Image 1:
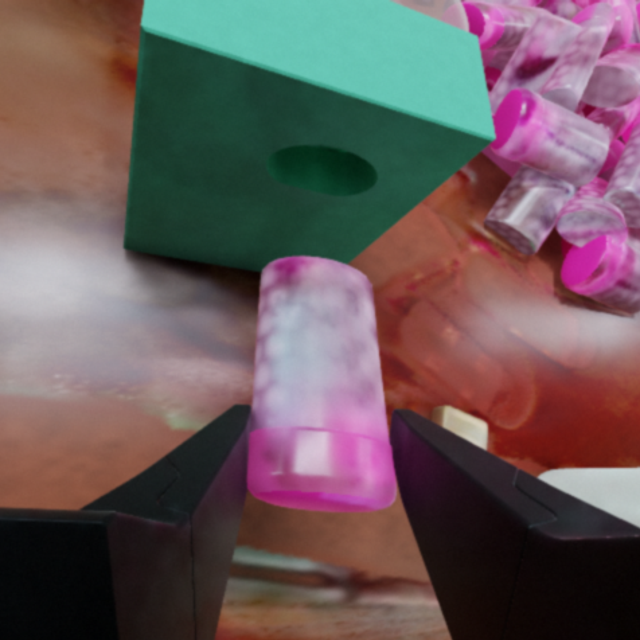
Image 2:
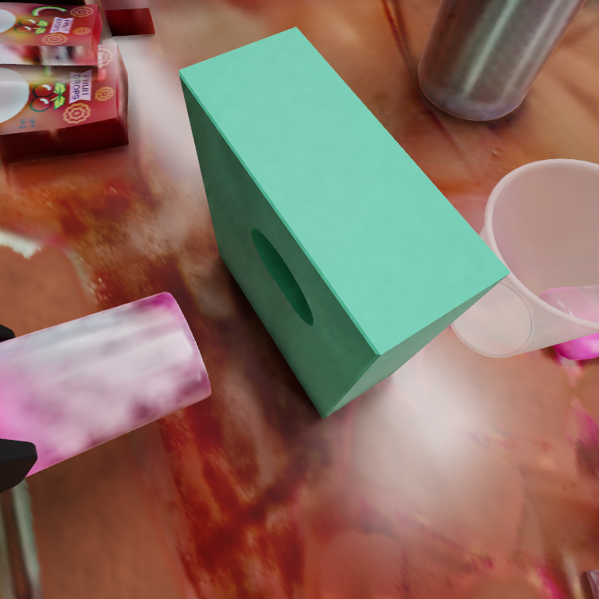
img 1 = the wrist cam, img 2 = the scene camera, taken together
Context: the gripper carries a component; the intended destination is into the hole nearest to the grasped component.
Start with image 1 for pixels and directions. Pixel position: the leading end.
(319, 278)
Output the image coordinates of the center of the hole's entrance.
(324, 171)
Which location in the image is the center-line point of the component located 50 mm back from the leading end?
(323, 442)
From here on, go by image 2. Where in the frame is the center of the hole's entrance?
(281, 274)
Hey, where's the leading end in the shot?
(189, 340)
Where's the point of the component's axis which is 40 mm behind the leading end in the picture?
(42, 395)
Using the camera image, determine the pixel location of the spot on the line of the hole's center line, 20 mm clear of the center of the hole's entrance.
(222, 306)
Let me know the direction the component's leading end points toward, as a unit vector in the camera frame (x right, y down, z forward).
[0.86, -0.32, 0.40]
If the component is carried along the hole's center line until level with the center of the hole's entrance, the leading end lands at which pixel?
(283, 289)
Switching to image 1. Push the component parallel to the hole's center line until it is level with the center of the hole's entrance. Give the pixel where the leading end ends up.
(317, 186)
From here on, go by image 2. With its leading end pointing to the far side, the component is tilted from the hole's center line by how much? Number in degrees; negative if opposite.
8
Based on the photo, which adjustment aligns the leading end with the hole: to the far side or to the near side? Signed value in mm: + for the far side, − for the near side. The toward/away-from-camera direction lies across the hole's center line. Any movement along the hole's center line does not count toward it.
-6.8
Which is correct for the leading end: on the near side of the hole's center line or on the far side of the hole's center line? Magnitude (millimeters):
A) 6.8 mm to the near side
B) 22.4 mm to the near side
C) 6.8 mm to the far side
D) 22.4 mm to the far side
C
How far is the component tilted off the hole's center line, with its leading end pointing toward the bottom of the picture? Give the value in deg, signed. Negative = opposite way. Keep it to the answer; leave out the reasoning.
9
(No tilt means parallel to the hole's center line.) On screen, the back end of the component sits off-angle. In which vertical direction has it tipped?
Up
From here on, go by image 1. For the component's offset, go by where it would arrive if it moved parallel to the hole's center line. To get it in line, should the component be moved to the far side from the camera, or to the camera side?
To the camera side, 7.8 mm.
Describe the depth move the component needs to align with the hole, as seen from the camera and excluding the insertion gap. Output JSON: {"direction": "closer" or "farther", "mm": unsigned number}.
{"direction": "closer", "mm": 7.8}
